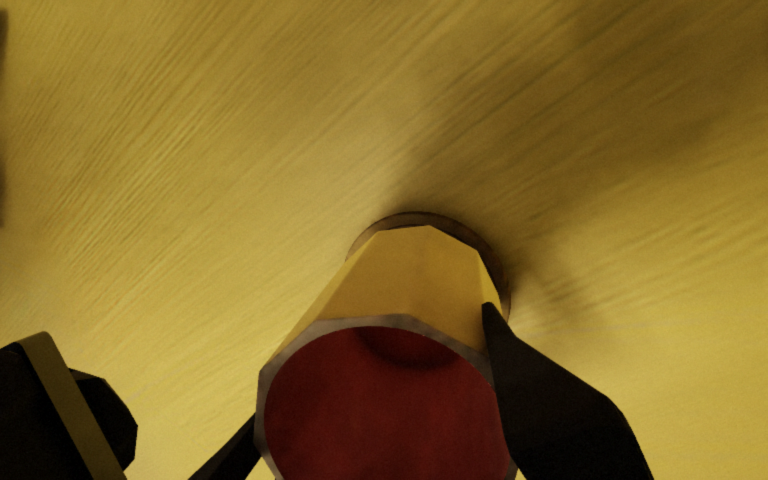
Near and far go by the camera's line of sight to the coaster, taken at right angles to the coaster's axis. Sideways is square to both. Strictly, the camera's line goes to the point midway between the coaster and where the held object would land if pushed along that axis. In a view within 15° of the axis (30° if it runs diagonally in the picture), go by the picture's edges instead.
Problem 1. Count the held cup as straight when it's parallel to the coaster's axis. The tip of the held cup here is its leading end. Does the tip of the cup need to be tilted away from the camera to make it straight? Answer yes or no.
no

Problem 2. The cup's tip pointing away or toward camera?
away

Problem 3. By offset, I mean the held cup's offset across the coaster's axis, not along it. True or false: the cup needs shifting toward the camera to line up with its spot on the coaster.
False

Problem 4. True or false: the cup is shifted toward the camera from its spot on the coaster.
True

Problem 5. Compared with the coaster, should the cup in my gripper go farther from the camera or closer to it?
It should go farther from the camera.

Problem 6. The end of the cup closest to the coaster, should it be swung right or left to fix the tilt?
It should be swung right.
